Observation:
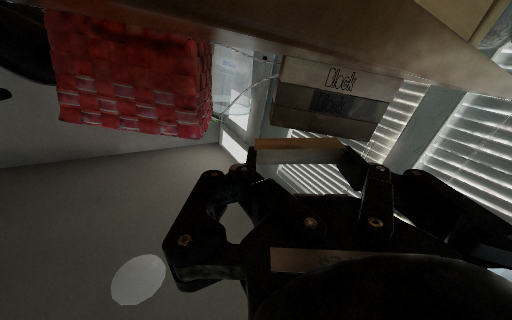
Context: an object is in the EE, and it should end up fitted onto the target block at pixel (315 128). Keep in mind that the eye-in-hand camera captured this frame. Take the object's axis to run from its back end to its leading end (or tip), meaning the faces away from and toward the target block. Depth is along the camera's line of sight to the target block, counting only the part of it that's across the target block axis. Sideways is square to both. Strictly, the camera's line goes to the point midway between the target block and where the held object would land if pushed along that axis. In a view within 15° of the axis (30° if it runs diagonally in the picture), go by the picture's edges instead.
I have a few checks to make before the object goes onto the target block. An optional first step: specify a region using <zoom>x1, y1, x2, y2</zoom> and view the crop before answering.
<zoom>210, 20, 430, 240</zoom>
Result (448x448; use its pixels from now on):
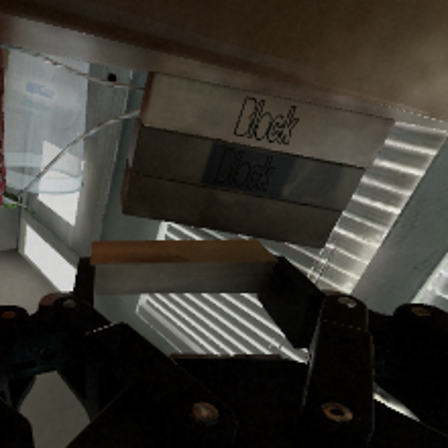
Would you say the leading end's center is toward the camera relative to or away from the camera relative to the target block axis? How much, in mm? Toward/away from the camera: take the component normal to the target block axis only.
Can't tell exactly from this view: probably between 4.0 mm toward and 7.0 mm away. A closer look or another angle would help.
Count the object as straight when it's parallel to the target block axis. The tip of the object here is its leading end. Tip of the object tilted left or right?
Left
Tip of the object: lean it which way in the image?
Right
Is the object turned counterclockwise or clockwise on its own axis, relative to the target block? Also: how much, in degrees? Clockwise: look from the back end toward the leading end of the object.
0°
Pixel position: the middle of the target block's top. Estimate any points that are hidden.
(215, 220)
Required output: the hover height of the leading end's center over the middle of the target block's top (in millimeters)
17.6 mm
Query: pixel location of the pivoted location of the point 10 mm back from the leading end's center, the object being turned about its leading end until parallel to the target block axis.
(172, 270)
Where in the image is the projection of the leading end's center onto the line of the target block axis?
(201, 260)
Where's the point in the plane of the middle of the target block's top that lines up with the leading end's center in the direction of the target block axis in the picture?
(191, 210)
